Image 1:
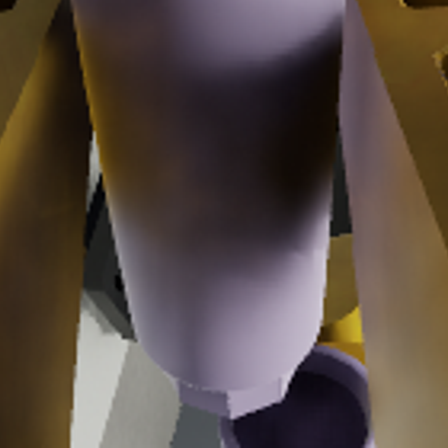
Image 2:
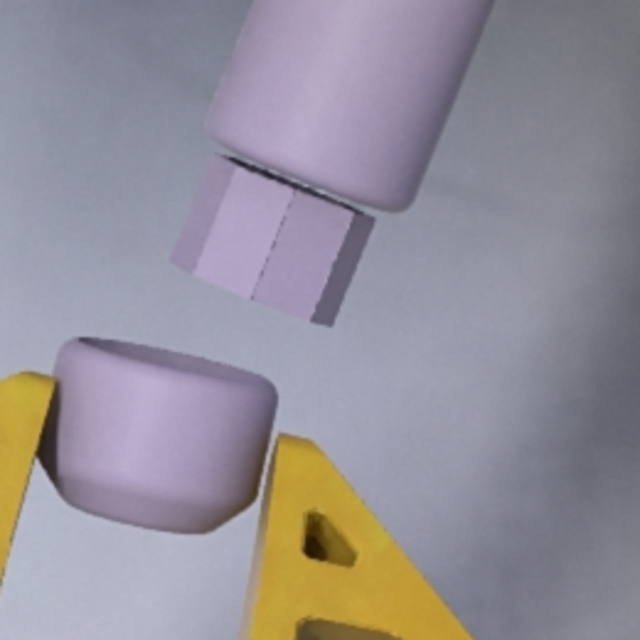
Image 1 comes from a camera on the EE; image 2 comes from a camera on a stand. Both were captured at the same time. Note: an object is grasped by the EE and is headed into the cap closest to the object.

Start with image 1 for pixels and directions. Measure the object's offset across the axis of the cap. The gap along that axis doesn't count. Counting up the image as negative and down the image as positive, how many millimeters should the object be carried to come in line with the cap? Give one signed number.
+6.0 mm
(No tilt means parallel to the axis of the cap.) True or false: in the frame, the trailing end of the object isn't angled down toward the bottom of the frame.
True
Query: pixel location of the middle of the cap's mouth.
(303, 413)
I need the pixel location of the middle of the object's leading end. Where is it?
(230, 361)
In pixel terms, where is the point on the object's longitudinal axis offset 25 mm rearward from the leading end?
(224, 270)
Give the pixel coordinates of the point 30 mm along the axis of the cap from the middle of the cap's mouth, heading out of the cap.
(313, 358)
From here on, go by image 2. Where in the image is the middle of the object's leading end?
(250, 294)
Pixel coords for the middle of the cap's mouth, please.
(171, 359)
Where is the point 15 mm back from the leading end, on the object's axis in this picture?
(309, 150)
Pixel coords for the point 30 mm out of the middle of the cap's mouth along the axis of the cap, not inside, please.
(239, 50)
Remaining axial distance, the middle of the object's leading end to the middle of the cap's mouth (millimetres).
7.0 mm
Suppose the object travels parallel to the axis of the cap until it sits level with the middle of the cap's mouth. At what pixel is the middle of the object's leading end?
(234, 365)
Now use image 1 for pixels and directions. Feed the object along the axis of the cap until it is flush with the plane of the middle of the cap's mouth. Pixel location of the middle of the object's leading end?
(231, 373)
